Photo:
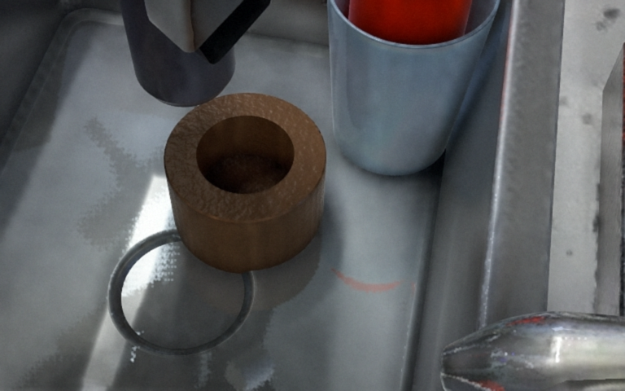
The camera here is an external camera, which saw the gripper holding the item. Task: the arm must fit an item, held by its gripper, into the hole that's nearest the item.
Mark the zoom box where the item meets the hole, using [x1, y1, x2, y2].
[30, 0, 370, 340]
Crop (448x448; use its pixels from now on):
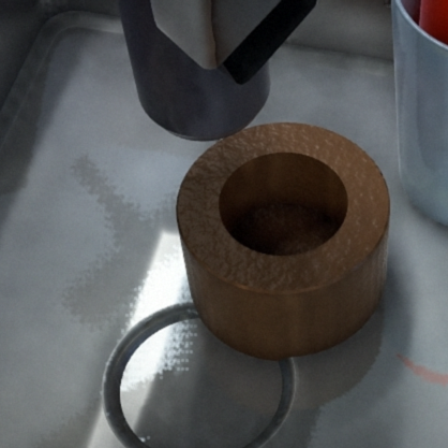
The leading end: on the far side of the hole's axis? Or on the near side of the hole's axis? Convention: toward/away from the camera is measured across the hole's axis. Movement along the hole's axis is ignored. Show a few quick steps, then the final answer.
Leading end at (206, 97), hole at (283, 202)
Gap along the axis ≈ 20.2 mm
Pushed straight in, it lands at (214, 157)
Its miss has a component of 50.7 px to the far side
Scale that way ≈ 3.52 px/mm
Offset = 50.7 / 3.52 = 14.4 mm
Final answer: Far side
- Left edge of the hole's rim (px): (218, 208)
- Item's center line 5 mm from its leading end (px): (204, 81)
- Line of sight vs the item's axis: 41°
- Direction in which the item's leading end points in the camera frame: [-0.02, 0.54, 0.84]
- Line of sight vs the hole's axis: 37°
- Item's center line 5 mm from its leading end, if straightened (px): (204, 81)
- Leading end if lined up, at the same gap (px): (279, 143)
